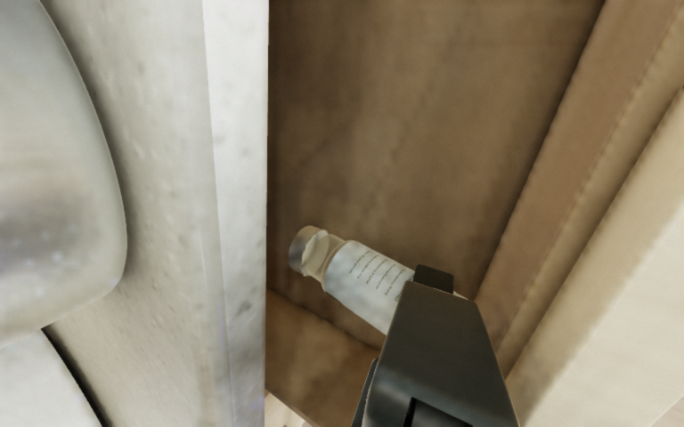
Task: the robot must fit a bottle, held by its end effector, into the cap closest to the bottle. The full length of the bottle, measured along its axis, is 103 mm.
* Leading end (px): (323,255)
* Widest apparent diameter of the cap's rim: 49 px
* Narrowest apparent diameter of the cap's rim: 22 px
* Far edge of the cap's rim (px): (325,256)
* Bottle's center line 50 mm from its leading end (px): (377,288)
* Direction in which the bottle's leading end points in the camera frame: [-0.77, -0.35, 0.53]
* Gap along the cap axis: 9.2 mm
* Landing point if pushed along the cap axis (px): (313,251)
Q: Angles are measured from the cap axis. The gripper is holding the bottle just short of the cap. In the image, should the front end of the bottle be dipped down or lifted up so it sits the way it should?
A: down
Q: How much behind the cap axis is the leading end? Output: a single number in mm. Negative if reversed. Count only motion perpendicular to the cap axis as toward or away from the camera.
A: -5.2
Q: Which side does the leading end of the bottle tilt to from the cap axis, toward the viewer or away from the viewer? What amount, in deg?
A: Away, 7 degrees
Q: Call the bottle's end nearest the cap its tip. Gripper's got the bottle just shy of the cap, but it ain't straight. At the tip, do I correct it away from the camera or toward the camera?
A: Toward
